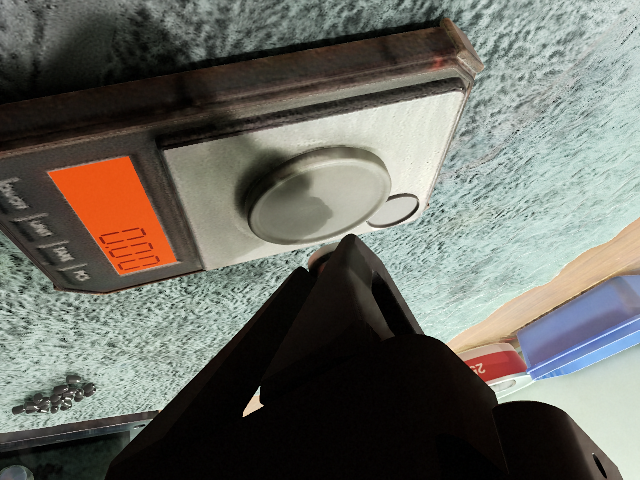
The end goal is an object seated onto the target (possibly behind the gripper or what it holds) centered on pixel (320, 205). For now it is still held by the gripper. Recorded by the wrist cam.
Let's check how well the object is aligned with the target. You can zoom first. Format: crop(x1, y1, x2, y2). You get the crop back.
crop(220, 60, 460, 300)
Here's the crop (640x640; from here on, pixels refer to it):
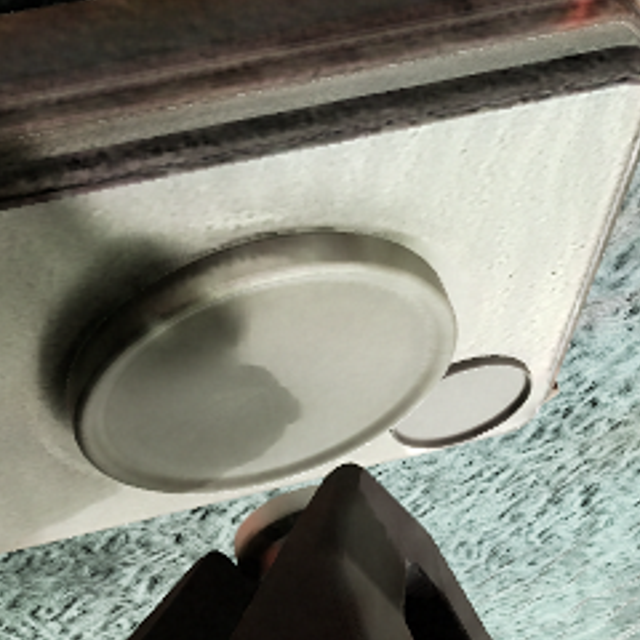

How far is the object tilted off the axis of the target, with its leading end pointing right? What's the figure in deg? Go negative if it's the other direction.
1

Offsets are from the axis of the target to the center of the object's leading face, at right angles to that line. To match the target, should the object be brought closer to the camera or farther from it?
Closer

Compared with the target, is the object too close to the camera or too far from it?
Too far

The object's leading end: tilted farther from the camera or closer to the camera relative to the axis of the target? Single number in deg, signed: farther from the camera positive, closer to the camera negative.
8

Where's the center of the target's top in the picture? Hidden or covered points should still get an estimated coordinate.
(268, 388)

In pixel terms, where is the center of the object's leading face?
(306, 528)

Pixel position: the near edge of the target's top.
(232, 278)

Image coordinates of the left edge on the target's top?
(79, 451)

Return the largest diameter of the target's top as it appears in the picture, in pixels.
400 px

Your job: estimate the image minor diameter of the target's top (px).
203 px

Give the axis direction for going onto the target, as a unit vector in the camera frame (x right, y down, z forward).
[-0.27, -0.85, 0.45]

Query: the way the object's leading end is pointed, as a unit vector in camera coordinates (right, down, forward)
[-0.24, -0.78, 0.58]

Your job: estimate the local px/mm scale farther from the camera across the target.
4.4

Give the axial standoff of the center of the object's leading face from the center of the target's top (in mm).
17 mm

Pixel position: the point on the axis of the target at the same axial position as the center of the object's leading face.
(311, 516)

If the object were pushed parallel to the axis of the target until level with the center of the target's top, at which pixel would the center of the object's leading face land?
(264, 401)
